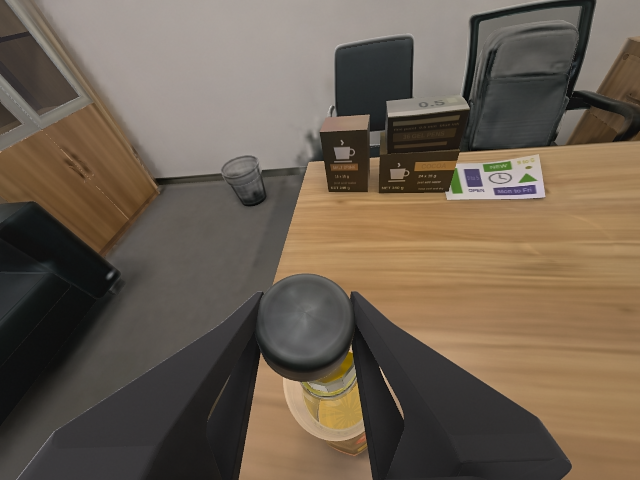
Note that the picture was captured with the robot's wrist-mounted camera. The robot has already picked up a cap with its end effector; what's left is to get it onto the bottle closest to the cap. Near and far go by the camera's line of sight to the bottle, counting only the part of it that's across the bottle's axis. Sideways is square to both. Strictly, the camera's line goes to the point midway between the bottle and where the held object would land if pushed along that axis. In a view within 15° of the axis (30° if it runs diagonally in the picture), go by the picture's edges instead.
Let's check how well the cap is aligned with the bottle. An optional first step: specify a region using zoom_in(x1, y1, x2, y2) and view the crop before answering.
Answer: zoom_in(250, 260, 420, 430)
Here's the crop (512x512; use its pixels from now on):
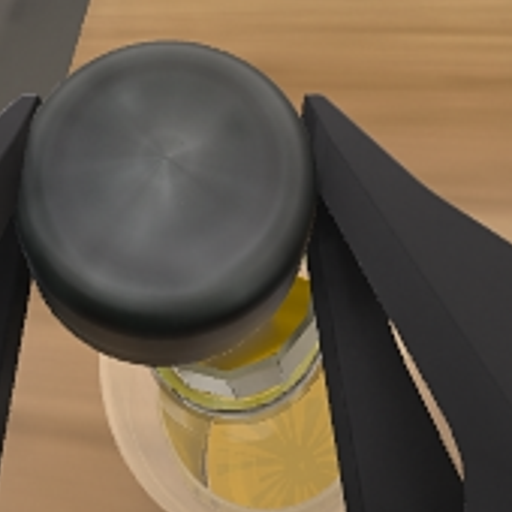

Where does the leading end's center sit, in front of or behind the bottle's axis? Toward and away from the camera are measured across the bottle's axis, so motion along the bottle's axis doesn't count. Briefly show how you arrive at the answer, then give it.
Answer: Leading end at (167, 212), bottle at (225, 271)
Gap along the axis ≈ 35.4 mm
Pushed straight on, it lands at (203, 290)
Its miss has a component of 6.6 px toward the viewer
Scale that way ≈ 5.48 px/mm
Offset = 6.6 / 5.48 = 1.2 mm
Final answer: in front

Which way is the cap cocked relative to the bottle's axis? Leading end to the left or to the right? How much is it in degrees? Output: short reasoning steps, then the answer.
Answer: Leading end at (167, 212)
10 mm back along its center line: (166, 183)
If it were straight, that would be at (153, 183)
The difference has a component of 11.8 px to the right
At about 7.26 px/mm, that's 11.8 / 7.26 = 1.6 mm
Its top leans asin(1.6 / 10) = 9° that way, so its leading end points to the left
Final answer: 9° left

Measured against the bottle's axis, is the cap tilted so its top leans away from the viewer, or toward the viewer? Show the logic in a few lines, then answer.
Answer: Leading end at (167, 212)
10 mm back along its center line: (166, 183)
If it were straight, that would be at (153, 183)
The difference has a component of 5.3 px toward the viewer
At about 6.55 px/mm, that's 5.3 / 6.55 = 0.8 mm
Its top leans asin(0.8 / 10) = 5° that way, so its leading end points away from the viewer
Final answer: toward

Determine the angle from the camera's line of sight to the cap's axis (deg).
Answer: 22

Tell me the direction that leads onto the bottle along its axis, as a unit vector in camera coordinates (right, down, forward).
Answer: [0.15, 0.67, 0.73]

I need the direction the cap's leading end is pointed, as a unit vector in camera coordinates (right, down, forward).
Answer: [-0.03, 0.67, 0.74]
